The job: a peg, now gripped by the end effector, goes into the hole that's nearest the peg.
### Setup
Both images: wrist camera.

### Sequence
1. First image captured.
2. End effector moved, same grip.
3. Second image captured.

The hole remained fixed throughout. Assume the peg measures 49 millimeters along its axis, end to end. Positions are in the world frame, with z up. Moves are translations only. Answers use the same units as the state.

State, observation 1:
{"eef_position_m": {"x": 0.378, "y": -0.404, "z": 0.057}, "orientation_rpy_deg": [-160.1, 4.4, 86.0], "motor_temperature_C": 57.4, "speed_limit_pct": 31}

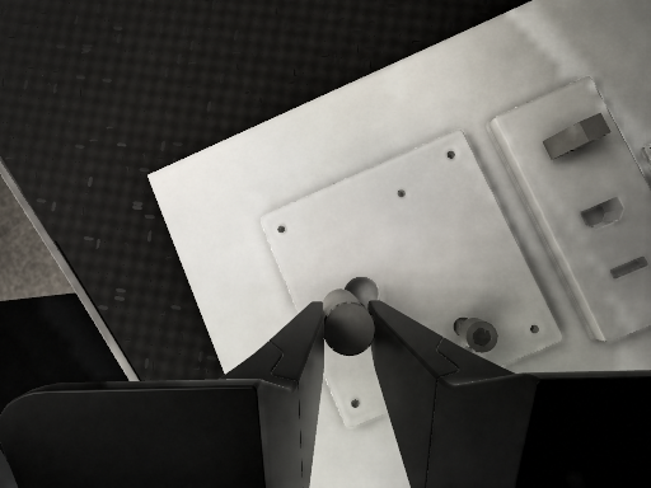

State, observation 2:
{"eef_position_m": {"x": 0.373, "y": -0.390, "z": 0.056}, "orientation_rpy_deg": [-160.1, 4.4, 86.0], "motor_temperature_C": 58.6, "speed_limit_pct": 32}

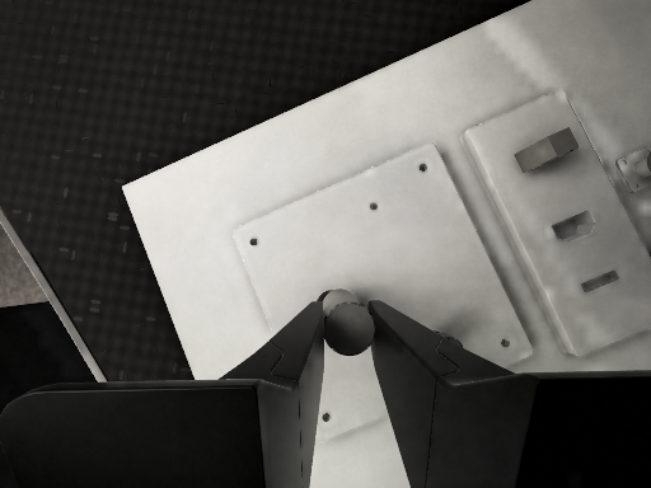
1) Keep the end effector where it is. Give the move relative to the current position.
{"x": 0.000, "y": 0.000, "z": 0.000}
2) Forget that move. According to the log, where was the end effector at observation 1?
{"x": 0.378, "y": -0.404, "z": 0.057}
